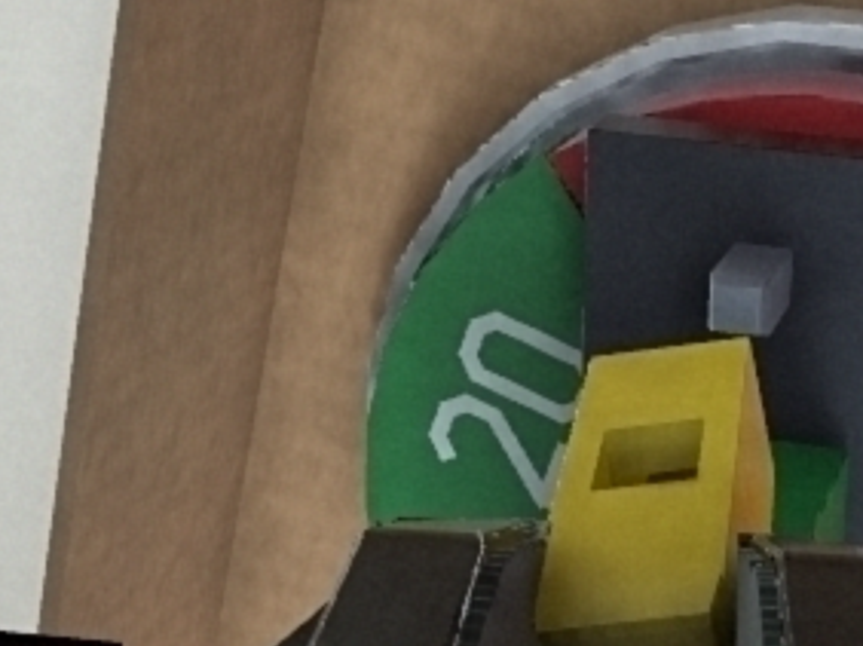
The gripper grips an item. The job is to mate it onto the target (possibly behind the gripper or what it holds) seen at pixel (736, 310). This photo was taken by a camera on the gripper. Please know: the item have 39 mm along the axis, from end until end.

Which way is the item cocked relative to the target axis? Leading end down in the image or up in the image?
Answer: Up
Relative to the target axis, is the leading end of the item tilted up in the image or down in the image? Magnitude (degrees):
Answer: Up, 7.1°
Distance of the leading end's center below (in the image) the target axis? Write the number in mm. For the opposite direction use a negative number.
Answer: 0.8
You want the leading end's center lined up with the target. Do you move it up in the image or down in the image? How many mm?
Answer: Up, 0.8 mm
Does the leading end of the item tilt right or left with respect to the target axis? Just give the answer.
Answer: Left
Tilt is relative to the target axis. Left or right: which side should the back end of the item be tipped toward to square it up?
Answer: Left
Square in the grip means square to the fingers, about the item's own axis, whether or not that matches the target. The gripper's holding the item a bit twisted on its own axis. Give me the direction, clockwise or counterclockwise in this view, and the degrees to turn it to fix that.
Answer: Clockwise, 13.2°
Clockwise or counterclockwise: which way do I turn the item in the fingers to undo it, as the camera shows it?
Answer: clockwise
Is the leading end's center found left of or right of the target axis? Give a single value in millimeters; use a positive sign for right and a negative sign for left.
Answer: 1.5
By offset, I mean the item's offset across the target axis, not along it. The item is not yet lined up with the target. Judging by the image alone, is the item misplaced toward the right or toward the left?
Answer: Toward the right
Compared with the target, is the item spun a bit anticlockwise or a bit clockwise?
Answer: anticlockwise
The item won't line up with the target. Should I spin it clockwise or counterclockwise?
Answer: Spin it 11.4° clockwise.
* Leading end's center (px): (683, 416)
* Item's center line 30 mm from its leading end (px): (651, 617)
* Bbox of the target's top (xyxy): [707, 279, 765, 340]
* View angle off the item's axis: 29.7°
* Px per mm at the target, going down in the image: 9.4
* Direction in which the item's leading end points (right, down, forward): [0.05, -0.42, 0.91]
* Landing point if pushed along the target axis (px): (750, 318)
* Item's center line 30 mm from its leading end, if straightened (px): (578, 568)
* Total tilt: 12.4°
